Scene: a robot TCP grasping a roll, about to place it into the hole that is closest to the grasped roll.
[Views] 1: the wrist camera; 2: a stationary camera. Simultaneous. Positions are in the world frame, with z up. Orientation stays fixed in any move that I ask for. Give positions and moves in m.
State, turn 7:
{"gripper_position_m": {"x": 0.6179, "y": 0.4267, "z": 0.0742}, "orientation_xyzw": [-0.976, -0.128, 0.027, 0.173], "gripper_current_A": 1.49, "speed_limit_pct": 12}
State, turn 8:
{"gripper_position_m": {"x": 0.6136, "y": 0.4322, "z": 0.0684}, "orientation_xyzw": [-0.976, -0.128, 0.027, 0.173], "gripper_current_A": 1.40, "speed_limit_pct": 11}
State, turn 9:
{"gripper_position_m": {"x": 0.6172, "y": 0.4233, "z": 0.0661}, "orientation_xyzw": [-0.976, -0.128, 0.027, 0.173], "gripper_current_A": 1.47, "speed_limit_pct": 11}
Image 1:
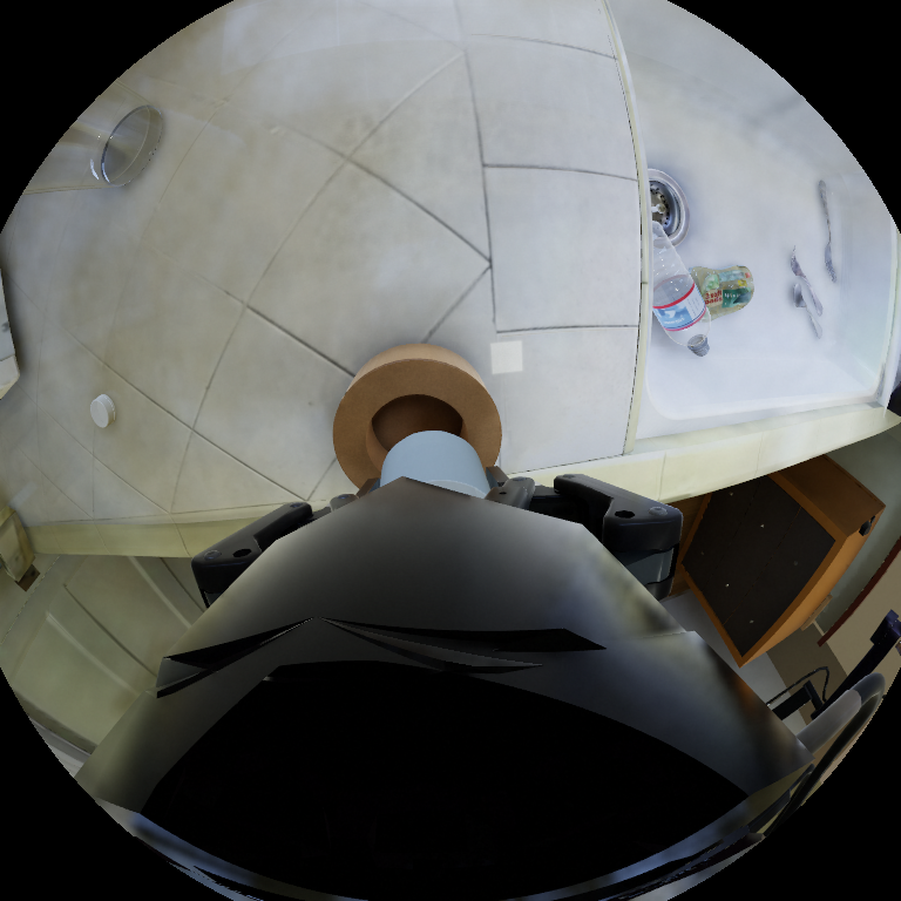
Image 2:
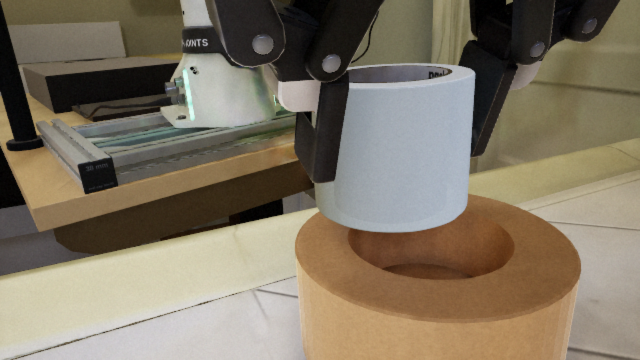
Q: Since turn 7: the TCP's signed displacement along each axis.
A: {"x": -0.0007, "y": -0.0034, "z": -0.0081}

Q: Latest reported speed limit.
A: 11%

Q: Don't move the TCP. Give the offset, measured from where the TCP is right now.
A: {"x": 0.0000, "y": 0.0000, "z": 0.0000}

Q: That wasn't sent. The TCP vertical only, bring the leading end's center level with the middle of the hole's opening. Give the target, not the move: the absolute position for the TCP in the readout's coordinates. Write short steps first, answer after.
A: Now at {"x": 0.6172, "y": 0.4233, "z": 0.0661}
Move by {"x": 0.0000, "y": 0.0000, "z": -0.0099}
x: 0.6172 + 0.0000 = 0.6172
y: 0.4233 + 0.0000 = 0.4233
z: 0.0661 - 0.0099 = 0.0562
Answer: {"x": 0.6172, "y": 0.4233, "z": 0.0562}
